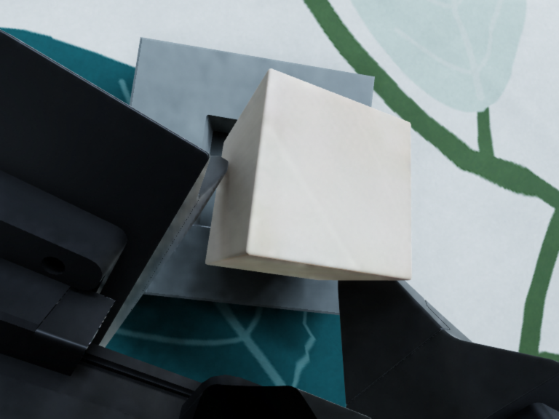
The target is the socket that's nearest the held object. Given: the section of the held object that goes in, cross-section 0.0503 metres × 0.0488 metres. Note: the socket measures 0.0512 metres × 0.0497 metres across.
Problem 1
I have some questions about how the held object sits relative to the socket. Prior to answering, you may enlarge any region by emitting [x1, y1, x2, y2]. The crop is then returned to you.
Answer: [160, 10, 500, 350]
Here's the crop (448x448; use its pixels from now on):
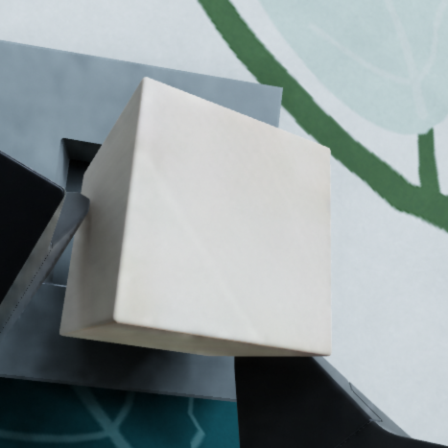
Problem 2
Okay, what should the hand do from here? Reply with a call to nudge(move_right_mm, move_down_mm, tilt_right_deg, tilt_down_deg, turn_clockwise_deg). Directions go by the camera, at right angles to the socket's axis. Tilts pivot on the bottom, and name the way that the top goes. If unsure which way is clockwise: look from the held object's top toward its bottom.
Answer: nudge(-7.7, -16.4, -18, 8, -1)
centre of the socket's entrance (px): [123, 220]
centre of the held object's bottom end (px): [148, 266]
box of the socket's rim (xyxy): [39, 137, 203, 303]
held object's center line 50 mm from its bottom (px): [238, 222]
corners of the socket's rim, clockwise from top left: [61, 137], [203, 159], [185, 303], [39, 285]
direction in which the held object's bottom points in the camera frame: [-0.39, 0.19, 0.90]
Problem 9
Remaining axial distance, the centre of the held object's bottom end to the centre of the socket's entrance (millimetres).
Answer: Unclear from nearly end-on: probably 9 to 24 mm. A side view would settle it.
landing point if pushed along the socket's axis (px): [145, 268]
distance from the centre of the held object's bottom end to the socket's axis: 18.1 mm
